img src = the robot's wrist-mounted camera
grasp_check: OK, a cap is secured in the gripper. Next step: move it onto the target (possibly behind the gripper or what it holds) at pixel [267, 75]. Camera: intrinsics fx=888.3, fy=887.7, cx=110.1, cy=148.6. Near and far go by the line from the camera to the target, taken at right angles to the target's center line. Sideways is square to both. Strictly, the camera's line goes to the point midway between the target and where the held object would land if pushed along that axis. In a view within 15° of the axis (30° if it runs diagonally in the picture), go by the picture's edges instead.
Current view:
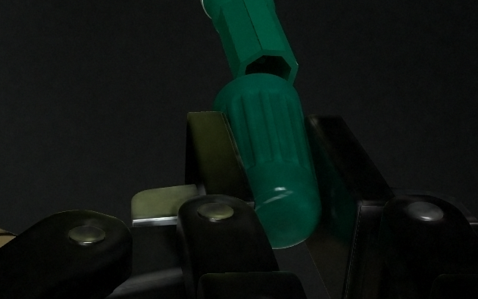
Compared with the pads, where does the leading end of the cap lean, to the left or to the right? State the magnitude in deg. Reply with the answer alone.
1° right
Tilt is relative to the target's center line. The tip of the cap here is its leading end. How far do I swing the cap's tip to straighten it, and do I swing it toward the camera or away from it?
4°, toward the camera
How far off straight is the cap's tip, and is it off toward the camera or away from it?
4°, away from the camera
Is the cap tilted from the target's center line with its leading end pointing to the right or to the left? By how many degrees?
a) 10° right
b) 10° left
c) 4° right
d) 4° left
c
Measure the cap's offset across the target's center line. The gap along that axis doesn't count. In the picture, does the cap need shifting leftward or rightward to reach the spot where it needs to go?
It needs shifting rightward.
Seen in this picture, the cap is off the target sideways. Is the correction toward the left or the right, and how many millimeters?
Toward the right, 4.5 mm
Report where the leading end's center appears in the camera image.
(255, 109)
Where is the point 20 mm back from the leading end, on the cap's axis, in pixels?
(268, 174)
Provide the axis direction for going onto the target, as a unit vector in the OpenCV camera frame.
[-0.09, -0.65, 0.76]
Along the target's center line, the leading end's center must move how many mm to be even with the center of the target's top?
9.5 mm
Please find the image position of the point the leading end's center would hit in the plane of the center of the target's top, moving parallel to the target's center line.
(245, 80)
